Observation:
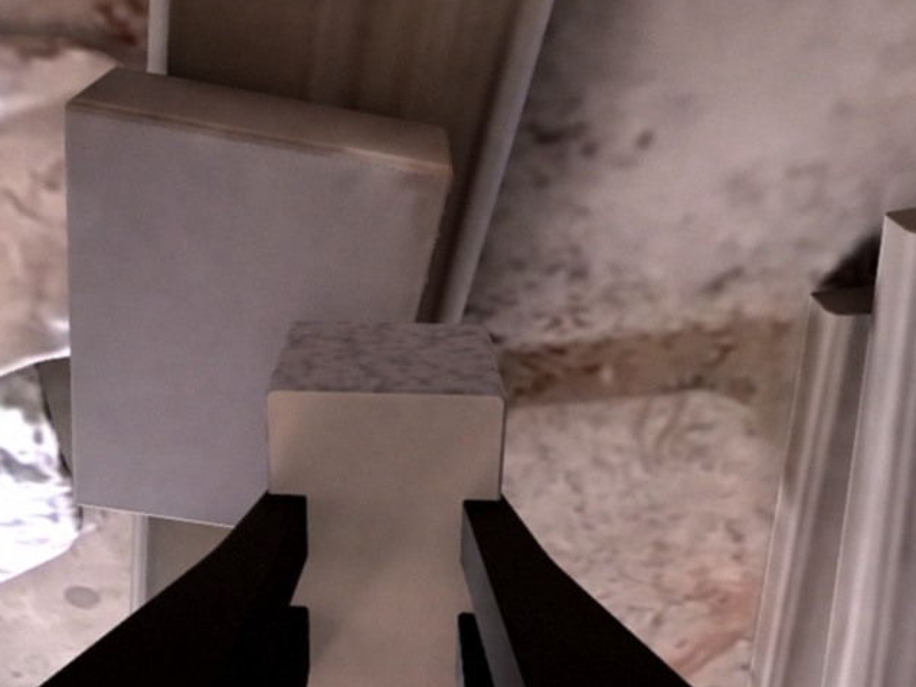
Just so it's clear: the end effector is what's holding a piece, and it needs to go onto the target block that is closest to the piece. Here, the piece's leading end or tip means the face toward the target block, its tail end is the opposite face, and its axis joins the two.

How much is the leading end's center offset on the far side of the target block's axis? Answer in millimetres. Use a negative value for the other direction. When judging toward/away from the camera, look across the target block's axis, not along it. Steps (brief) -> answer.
Leading end at (386, 487), target block at (234, 365)
Gap along the axis ≈ 33.4 mm
Pushed straight on, it lands at (390, 358)
Its miss has a component of 34.0 px to the near side
Scale that way ≈ 3.9 px/mm
Offset = 34.0 / 3.9 = 8.7 mm
Answer: -8.7

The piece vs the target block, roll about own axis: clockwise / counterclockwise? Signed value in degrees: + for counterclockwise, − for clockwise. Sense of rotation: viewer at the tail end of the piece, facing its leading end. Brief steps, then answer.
Across its leading end, its midline runs from (293, 484) to (480, 490)
Matched to the target block, that would run from (294, 469) to (477, 504)
So it's rolled about 11° counterclockwise
Answer: 11

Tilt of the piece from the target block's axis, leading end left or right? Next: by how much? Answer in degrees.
2° right

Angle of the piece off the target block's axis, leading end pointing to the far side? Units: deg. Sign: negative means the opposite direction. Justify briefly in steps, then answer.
Leading end at (386, 487)
20 mm back along its center line: (382, 581)
If it were straight, that would be at (382, 601)
The difference has a component of 17.7 px to the near side
At about 4.85 px/mm, that's 17.7 / 4.85 = 3.6 mm
Its tail end leans asin(3.6 / 20) = 10° that way, so its leading end points to the far side
Answer: 10

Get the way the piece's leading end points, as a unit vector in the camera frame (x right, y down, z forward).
[0.04, -0.30, 0.95]
